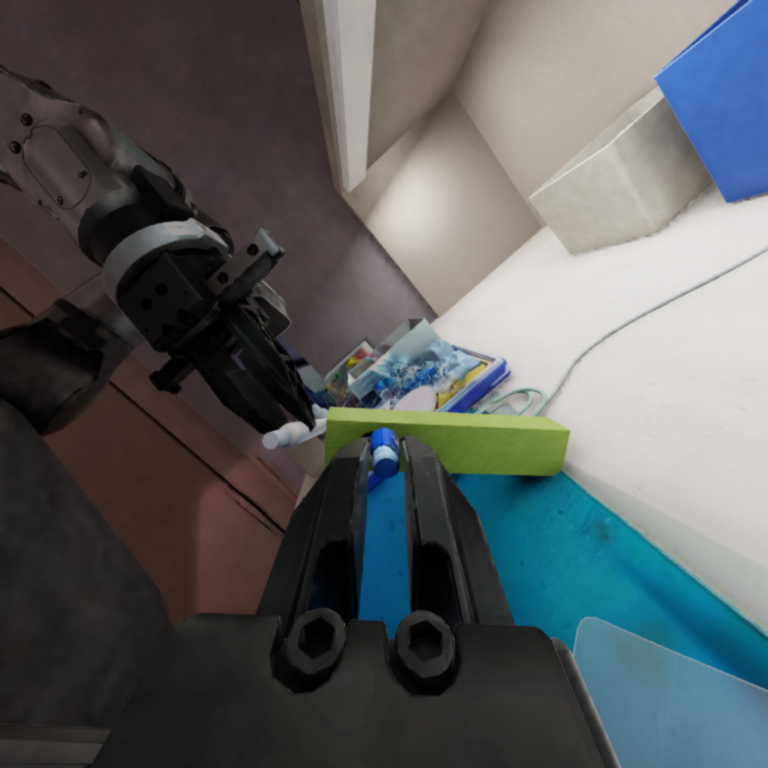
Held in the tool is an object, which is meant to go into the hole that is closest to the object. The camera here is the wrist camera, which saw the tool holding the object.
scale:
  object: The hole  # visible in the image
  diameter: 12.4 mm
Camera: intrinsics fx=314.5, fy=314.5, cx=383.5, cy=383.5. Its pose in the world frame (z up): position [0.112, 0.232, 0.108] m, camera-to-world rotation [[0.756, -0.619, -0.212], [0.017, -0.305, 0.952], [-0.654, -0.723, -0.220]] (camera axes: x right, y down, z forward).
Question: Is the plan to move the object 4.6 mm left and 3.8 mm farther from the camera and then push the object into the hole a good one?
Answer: No. Tilt the object's rear end 4 degrees right and 4 degrees closer to the camera, pivoting on its leading end. Then make that move, and guide it straight in.

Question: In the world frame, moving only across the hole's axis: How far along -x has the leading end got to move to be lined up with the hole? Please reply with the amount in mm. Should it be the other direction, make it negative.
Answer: 5.8

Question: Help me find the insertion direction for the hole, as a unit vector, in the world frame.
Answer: [-0.14, 0.99, 0.00]

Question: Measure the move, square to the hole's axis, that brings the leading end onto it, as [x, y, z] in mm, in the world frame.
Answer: [-5.8, -0.8, -0.9]
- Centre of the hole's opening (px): [373, 446]
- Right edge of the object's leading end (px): [398, 438]
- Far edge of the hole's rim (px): [375, 460]
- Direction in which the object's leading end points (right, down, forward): [-0.04, -0.29, 0.96]
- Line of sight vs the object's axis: 27 degrees
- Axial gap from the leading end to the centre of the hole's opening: 5.4 mm
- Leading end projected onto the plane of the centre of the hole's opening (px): [382, 435]
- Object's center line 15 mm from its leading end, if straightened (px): [387, 457]
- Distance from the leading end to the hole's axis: 6.0 mm
